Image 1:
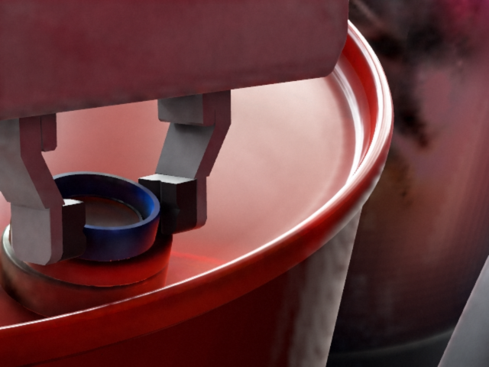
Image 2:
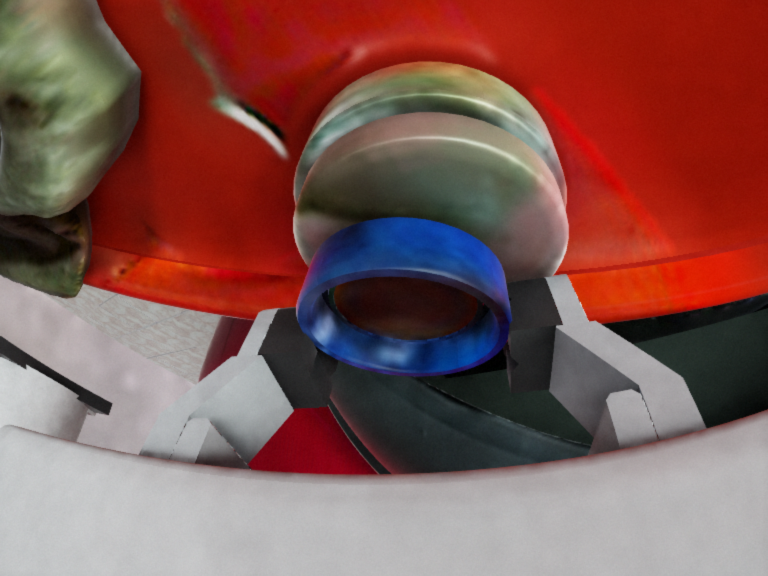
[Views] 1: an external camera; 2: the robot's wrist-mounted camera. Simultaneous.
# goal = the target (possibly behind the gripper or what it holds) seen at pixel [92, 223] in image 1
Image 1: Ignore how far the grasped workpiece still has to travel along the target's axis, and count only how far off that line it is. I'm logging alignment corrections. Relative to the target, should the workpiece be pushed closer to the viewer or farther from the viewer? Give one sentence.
It should be pushed farther from the viewer.
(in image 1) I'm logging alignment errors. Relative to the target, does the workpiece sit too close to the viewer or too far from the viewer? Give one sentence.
It sits too close to the viewer.
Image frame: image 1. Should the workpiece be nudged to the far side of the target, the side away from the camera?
Yes
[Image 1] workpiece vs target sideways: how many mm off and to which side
0.6 mm, right
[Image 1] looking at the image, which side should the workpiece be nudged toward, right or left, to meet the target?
left
